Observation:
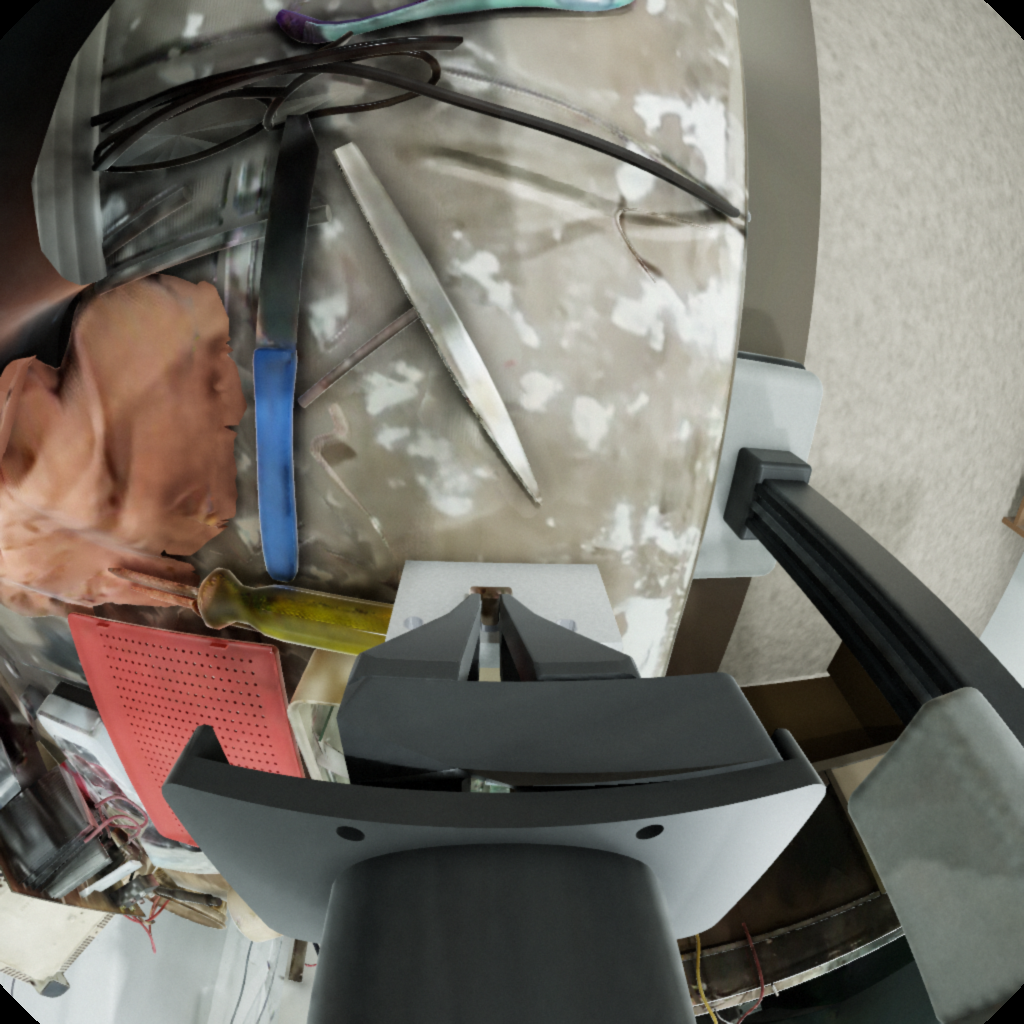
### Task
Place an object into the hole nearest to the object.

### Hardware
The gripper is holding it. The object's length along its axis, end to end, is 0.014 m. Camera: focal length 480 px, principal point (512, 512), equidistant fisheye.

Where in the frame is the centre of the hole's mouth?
(490, 625)

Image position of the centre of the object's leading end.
(489, 620)

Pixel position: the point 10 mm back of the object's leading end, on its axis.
(490, 600)

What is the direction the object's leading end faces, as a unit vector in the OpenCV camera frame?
[-0.06, 0.81, 0.58]

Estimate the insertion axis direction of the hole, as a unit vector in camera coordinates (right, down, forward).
[-0.05, 0.89, 0.46]

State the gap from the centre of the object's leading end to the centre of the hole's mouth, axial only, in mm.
6 mm

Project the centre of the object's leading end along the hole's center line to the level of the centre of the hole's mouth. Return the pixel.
(489, 634)

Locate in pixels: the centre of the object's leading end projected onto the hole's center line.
(490, 611)

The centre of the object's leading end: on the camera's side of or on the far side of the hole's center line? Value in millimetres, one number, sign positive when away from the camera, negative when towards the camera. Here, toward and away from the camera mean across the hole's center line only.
-5

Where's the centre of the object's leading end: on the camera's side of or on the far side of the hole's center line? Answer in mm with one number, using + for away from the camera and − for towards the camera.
-5

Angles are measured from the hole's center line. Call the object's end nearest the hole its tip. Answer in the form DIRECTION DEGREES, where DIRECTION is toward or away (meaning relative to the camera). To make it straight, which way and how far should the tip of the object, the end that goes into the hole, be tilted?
toward 8

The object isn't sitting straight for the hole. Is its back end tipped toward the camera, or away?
Toward

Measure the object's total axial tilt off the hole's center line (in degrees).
8 degrees
